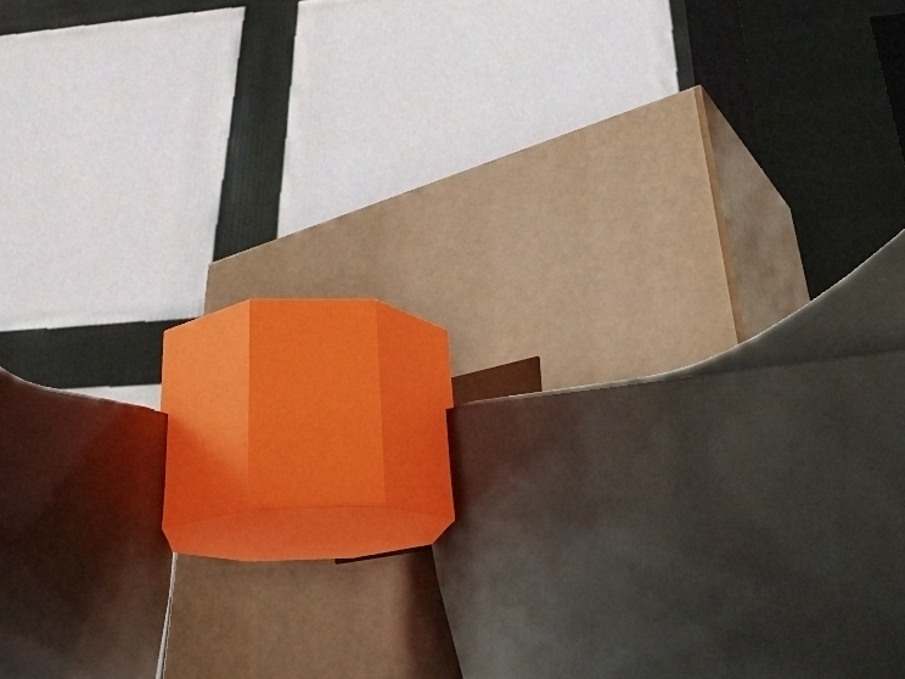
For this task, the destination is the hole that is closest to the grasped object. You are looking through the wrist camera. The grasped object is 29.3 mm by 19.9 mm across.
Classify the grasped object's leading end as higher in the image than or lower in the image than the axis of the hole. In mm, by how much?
2.0 mm lower
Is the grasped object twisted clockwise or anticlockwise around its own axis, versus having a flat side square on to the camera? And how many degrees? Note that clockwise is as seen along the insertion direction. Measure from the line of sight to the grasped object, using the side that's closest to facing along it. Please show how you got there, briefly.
Across its leading end, its midline runs from (387, 377) to (396, 550)
Square to the camera, that would run from (412, 376) to (370, 549)
So it's rolled about 21° anticlockwise
Answer: 21° anticlockwise
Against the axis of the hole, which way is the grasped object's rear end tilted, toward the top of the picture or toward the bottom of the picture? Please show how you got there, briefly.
Leading end at (392, 461)
20 mm back along its center line: (270, 430)
If it were straight, that would be at (278, 409)
The difference has a component of 21.8 px toward the bottom of the picture
At about 10.13 px/mm, that's 21.8 / 10.13 = 2.2 mm
Its rear end leans asin(2.2 / 20) = 6° that way, so its leading end points toward the top of the picture
Answer: down
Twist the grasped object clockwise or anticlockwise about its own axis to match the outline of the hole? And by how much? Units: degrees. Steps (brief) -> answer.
Across its leading end, its midline runs from (387, 377) to (396, 550)
Matched to the hole, that would run from (387, 377) to (396, 550)
So it's rolled about 0°
Answer: 0°
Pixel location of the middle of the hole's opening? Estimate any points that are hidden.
(435, 461)
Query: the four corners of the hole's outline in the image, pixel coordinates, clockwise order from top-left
(340, 405), (539, 355), (551, 531), (334, 564)
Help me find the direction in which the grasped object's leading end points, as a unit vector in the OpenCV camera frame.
[0.61, 0.32, 0.72]
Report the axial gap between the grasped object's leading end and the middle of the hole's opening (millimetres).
10.5
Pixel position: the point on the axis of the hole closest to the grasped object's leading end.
(386, 438)
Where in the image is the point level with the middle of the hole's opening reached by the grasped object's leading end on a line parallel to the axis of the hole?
(441, 483)
